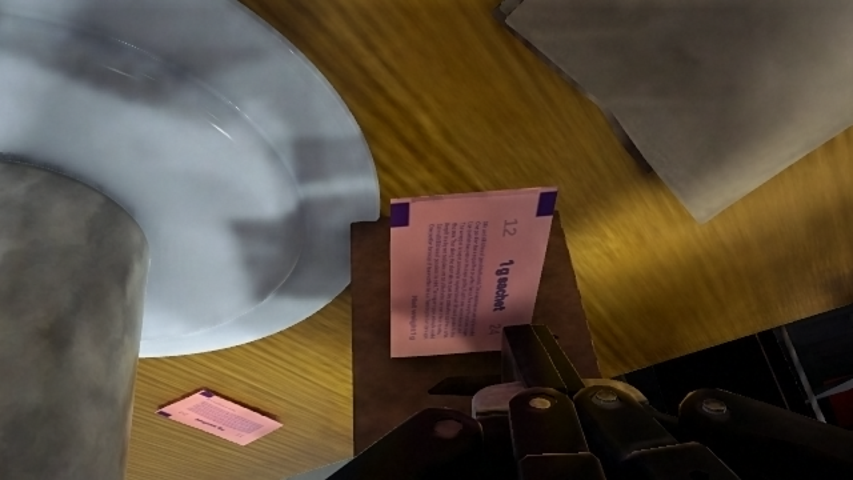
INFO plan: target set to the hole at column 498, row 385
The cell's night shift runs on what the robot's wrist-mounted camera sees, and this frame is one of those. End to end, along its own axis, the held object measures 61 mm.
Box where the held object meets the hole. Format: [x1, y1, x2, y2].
[330, 70, 740, 480]
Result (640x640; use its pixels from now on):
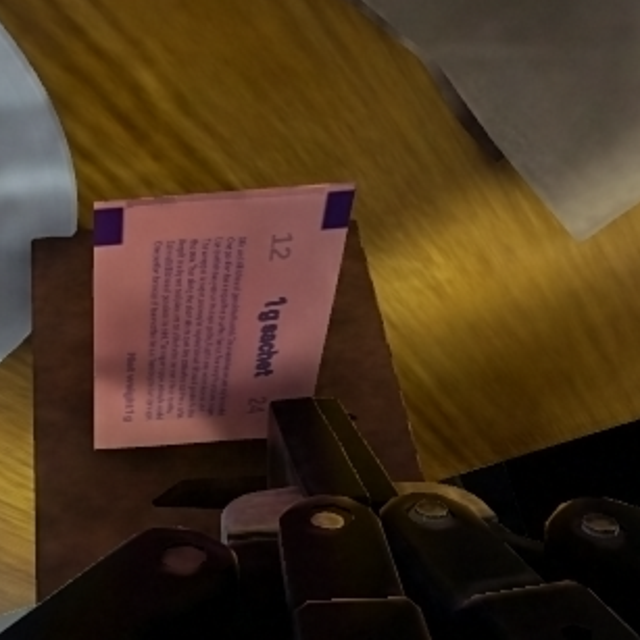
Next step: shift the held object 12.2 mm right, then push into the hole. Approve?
Yes. It's already straight, so go ahead.
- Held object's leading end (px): [200, 442]
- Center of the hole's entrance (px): [263, 492]
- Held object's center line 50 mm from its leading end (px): [222, 249]
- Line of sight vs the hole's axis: 26 deg
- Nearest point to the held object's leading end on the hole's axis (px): [271, 465]
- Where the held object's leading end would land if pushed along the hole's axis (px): [196, 469]
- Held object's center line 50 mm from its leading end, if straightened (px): [231, 260]
